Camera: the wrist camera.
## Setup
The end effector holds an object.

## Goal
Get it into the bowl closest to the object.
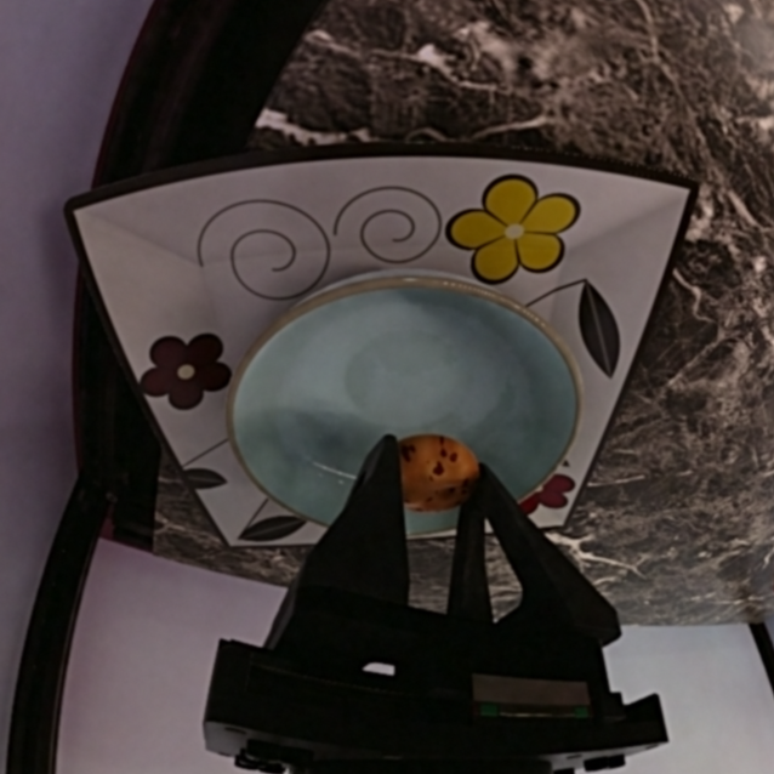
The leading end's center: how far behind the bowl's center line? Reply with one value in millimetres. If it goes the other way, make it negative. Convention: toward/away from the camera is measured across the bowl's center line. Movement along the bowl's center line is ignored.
11.0
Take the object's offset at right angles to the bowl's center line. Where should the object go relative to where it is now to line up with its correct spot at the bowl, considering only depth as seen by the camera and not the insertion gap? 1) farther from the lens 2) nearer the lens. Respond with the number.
2
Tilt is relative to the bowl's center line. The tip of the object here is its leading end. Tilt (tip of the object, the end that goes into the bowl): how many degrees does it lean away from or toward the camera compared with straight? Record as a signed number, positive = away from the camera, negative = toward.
5°
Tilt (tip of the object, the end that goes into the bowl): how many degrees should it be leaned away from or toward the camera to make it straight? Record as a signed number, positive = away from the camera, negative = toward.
-5°
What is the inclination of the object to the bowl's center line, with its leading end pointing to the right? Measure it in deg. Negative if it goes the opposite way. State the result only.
6
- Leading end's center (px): (428,468)
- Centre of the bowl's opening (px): (407,445)
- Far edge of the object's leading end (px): (430,500)
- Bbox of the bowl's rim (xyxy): [232, 288, 577, 535]
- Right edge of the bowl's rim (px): (574,429)
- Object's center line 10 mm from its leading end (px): (427,490)
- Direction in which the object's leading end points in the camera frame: [-0.04, -0.68, 0.73]
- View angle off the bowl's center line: 48 degrees
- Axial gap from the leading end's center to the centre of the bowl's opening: 2.2 mm
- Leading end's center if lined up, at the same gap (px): (407,450)
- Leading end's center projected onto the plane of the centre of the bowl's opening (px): (427,464)
